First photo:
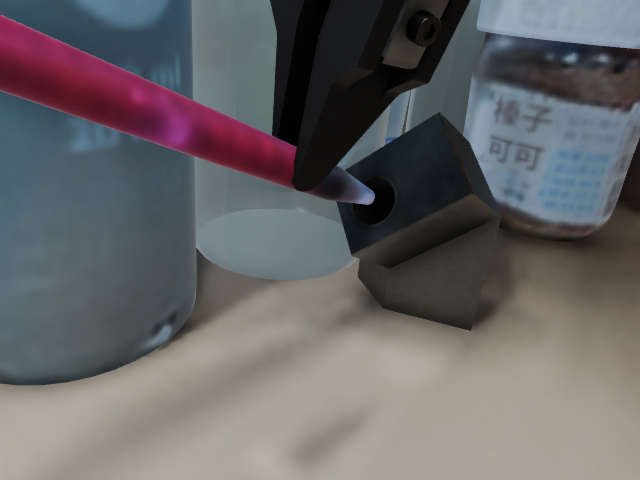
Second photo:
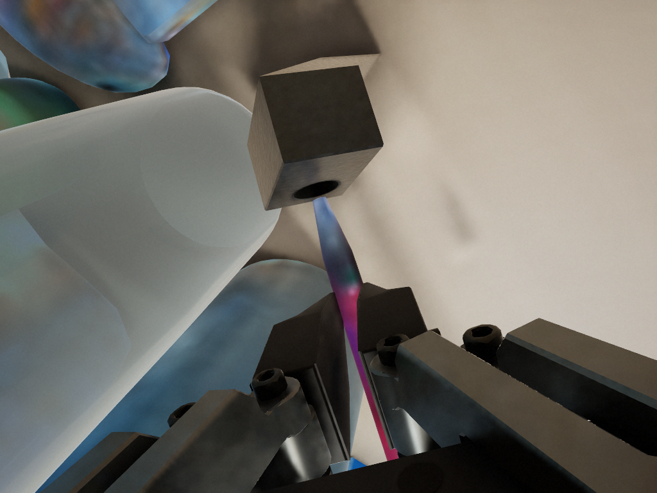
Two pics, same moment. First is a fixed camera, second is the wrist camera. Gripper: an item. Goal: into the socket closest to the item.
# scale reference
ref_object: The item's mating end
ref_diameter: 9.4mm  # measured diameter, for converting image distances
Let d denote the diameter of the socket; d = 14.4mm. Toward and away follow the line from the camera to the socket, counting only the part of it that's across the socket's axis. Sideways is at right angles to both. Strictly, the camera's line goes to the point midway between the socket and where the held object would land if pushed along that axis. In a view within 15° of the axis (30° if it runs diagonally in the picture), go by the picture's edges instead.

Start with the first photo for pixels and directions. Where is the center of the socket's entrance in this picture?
(373, 201)

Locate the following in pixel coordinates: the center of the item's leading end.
(368, 197)

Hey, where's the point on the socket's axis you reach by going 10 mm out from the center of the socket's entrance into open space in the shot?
(354, 191)

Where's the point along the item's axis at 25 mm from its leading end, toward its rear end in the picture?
(314, 176)

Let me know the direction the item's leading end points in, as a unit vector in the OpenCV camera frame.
[0.62, 0.15, 0.77]

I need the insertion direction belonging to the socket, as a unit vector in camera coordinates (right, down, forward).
[0.60, 0.21, 0.77]

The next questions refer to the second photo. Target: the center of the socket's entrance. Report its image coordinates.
(316, 190)

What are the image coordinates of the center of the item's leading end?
(319, 199)

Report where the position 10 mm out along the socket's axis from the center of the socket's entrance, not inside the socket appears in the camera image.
(325, 220)

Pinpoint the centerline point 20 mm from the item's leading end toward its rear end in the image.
(339, 260)

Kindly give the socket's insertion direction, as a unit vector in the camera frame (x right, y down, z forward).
[-0.28, -0.95, 0.15]

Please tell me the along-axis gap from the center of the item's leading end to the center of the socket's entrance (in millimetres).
3 mm

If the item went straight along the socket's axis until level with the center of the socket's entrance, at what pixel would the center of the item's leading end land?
(316, 189)

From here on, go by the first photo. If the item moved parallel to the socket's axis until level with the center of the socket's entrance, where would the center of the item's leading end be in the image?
(374, 200)

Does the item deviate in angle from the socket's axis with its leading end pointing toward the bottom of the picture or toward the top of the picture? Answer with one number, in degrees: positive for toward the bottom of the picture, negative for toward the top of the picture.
-3.8

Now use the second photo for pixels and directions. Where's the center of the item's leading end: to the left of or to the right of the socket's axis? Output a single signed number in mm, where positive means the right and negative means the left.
0

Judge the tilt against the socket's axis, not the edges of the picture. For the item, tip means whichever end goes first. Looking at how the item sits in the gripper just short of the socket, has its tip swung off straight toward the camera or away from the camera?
Its tip has swung 3.4° toward the camera.

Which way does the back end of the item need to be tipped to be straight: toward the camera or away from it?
The back end needs to be tipped toward the camera.
